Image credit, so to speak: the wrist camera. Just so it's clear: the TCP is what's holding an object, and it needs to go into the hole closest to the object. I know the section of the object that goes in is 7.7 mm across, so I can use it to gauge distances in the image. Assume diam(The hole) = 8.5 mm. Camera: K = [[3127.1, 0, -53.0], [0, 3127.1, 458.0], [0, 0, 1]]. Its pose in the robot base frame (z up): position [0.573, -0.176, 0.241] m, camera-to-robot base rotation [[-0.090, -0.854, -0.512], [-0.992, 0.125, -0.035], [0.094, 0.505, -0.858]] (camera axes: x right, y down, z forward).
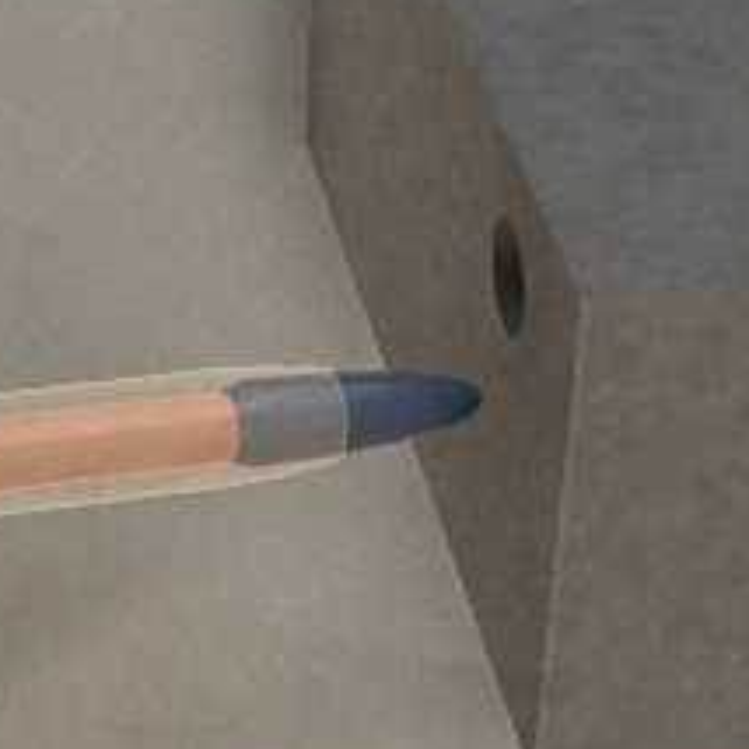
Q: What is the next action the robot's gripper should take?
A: Tilt the object's rear end 14° further from the camera, pivoting on its leading end. Move the object 7.9 mm toward the top of the picture and 3.1 mm further from the camera. Then push it straight in.
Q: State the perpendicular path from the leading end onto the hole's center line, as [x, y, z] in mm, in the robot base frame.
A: [5.4, -0.2, -6.6]
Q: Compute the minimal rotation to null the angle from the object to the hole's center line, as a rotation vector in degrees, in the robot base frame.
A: [-13, 0, 6]
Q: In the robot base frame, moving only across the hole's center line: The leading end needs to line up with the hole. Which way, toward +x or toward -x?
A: +x
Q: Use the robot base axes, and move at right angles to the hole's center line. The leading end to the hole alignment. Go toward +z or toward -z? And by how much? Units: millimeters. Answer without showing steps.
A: 6.6 mm -z
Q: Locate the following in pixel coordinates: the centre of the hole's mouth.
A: (508, 276)
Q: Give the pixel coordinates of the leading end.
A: (479, 397)
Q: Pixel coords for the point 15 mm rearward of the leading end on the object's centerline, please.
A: (274, 421)
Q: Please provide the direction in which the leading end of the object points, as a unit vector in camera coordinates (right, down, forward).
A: [0.95, -0.11, 0.29]
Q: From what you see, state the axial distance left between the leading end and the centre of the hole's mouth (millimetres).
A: 3.4
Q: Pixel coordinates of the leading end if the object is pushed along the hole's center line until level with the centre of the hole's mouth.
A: (529, 392)
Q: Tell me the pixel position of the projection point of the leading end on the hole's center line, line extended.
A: (459, 281)
